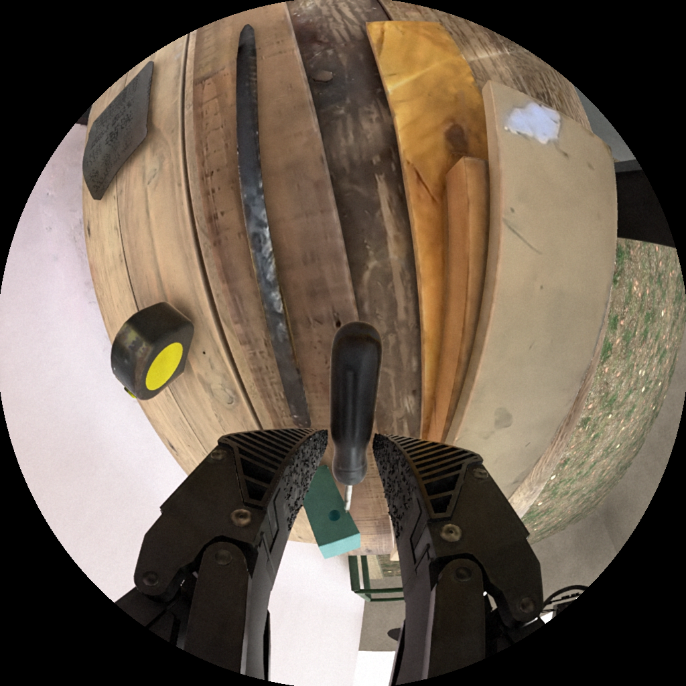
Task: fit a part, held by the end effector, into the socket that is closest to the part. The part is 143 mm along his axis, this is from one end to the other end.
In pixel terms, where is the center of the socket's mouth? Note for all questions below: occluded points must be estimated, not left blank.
[334, 515]
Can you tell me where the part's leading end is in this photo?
[346, 512]
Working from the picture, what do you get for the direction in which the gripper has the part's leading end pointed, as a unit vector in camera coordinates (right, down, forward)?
[-0.03, 0.91, 0.41]
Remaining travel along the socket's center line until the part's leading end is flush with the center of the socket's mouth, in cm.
0.1 cm
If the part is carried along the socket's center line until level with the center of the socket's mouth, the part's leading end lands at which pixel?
[346, 512]
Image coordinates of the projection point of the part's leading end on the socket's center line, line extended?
[334, 514]
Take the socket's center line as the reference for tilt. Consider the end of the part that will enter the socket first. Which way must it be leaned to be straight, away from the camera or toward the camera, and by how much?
Toward the camera, 2.3°
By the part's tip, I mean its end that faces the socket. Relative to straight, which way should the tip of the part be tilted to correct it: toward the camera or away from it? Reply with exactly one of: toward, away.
toward
